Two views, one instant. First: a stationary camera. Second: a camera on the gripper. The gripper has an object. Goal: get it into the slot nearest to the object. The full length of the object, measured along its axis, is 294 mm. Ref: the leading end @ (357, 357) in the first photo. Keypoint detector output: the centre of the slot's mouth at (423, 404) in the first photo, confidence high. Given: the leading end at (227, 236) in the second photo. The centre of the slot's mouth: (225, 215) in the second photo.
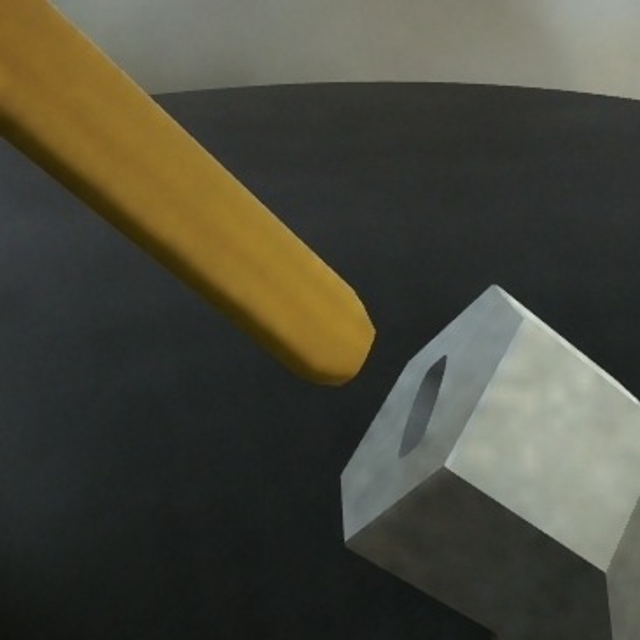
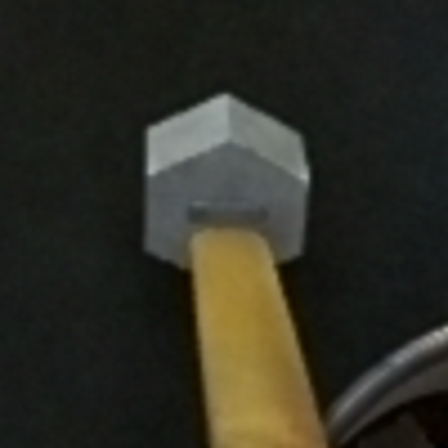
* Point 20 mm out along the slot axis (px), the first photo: (315, 330)
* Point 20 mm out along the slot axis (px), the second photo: (228, 250)
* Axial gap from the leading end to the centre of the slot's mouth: 1.27 cm
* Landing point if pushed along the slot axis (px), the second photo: (225, 214)
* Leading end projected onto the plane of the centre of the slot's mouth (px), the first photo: (424, 403)
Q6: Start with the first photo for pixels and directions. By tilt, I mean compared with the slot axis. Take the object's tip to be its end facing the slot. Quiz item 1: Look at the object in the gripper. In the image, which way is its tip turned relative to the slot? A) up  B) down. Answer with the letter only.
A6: B
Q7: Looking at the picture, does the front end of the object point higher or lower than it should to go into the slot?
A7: lower
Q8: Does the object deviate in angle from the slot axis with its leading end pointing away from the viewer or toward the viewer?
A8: Away
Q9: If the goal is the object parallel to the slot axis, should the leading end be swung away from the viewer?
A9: No
